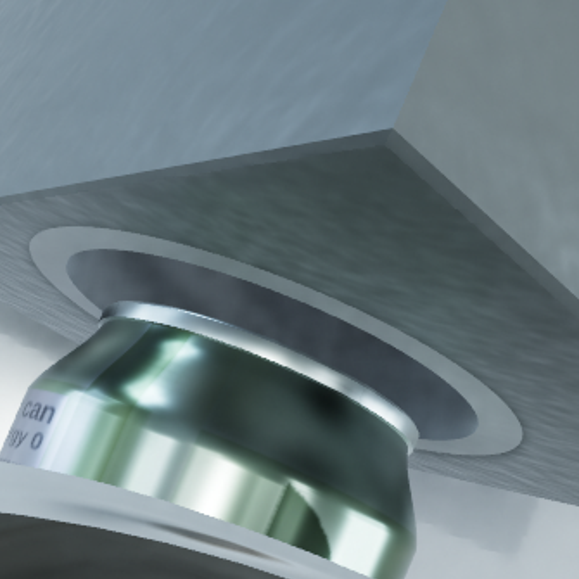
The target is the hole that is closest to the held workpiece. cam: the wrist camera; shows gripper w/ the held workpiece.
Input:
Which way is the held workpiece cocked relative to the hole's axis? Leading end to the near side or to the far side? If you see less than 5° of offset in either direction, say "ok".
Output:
ok
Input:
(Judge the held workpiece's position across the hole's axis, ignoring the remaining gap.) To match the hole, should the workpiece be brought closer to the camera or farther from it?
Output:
Farther
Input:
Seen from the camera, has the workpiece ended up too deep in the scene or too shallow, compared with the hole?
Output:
Too shallow
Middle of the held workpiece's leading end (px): [257, 375]
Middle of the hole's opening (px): [262, 353]
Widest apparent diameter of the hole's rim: 441 px
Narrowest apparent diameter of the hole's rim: 102 px
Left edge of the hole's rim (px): [67, 273]
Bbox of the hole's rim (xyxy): [66, 249, 478, 439]
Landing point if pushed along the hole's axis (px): [268, 349]
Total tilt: 0°
